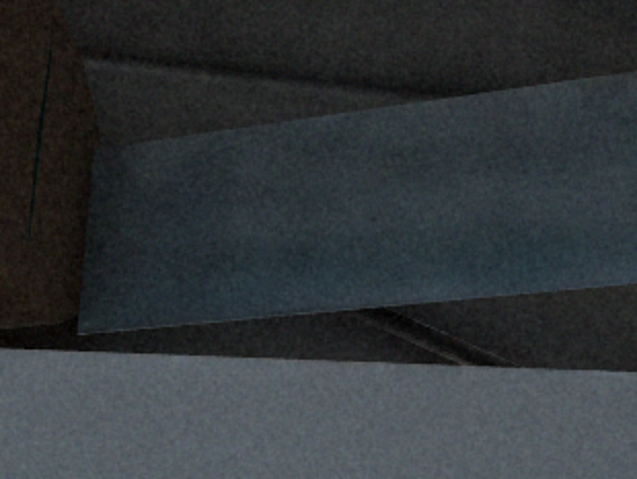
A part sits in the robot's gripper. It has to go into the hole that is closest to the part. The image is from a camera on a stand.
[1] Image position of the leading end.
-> (86, 237)

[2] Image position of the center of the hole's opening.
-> (39, 135)

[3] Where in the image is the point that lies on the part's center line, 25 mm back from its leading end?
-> (192, 224)

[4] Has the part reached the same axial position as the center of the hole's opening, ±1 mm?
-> yes

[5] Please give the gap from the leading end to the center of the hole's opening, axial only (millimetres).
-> 0 mm

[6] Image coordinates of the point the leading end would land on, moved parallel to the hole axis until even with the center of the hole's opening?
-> (84, 237)

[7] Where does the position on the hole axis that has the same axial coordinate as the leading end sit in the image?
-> (41, 135)

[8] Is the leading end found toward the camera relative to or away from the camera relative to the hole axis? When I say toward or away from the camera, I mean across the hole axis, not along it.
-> away

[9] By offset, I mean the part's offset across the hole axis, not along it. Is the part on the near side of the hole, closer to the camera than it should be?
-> No

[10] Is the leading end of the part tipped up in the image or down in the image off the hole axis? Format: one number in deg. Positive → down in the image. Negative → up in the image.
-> -1

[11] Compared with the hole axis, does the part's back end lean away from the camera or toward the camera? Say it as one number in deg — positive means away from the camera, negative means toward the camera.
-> +1

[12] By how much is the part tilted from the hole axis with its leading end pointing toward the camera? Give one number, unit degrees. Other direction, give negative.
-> +1

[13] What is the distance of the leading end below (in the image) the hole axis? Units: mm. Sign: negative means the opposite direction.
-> +24

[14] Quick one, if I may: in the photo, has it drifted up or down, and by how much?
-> Down, 24 mm

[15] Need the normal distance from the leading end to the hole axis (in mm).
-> 30 mm
